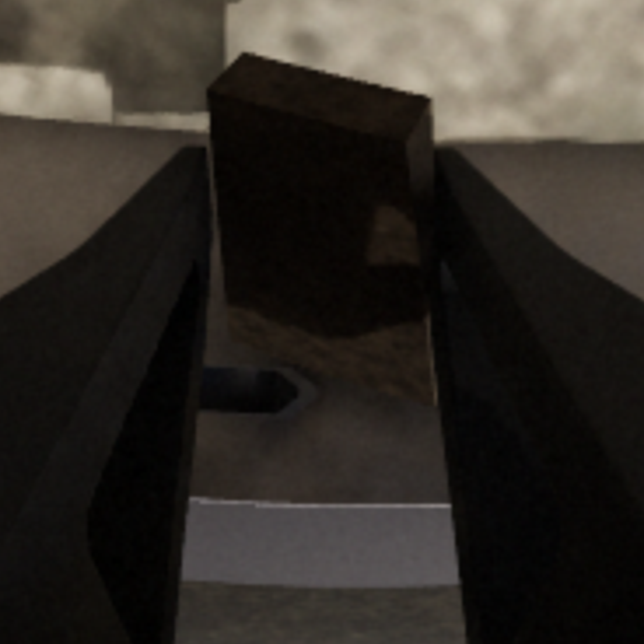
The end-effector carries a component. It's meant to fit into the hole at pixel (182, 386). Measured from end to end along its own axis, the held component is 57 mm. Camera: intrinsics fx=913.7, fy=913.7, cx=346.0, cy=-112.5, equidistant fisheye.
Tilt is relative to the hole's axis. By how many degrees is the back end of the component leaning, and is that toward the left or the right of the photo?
3.9°, toward the left.
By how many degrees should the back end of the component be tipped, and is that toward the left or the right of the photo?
3.9°, toward the right.
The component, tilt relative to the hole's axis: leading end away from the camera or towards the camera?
Towards
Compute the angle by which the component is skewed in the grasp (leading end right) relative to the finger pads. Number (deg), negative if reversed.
1.8
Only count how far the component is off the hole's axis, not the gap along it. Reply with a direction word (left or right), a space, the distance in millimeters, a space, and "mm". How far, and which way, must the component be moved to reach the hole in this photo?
left 22.9 mm
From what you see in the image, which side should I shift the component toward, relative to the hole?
The left
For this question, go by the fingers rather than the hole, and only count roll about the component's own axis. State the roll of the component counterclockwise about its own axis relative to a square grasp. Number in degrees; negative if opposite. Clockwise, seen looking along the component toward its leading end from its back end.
-23.9
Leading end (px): (330, 373)
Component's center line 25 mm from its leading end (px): (327, 272)
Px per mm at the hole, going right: 6.4
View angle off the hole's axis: 29.4°
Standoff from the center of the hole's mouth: 5.0 mm
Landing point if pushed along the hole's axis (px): (328, 388)
